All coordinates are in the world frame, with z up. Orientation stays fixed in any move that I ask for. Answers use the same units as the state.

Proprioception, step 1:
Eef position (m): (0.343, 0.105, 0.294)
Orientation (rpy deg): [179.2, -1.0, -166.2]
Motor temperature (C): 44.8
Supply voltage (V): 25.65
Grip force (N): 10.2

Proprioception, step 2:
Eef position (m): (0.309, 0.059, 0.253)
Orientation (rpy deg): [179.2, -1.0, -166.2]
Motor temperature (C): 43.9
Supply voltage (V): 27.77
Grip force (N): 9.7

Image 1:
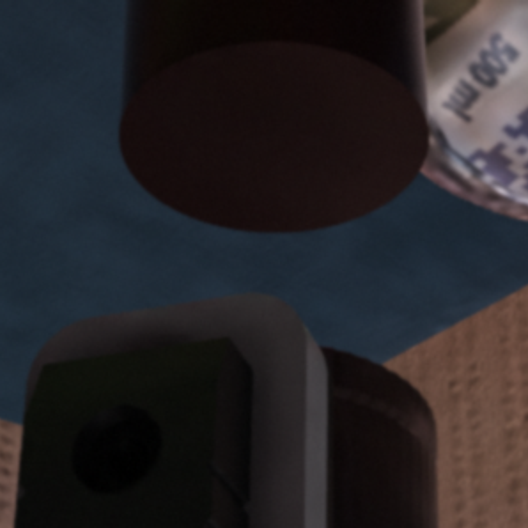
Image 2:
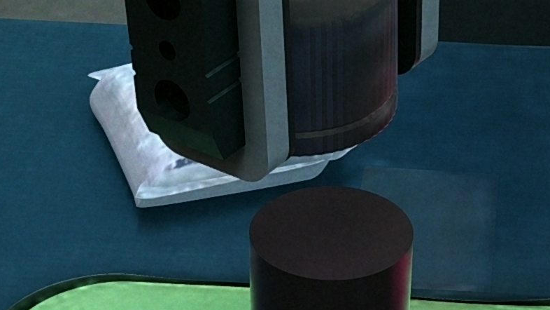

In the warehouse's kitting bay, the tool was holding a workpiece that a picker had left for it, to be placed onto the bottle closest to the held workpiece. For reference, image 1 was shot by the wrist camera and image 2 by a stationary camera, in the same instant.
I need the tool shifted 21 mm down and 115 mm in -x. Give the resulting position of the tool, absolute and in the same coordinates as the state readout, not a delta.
(0.194, 0.059, 0.232)
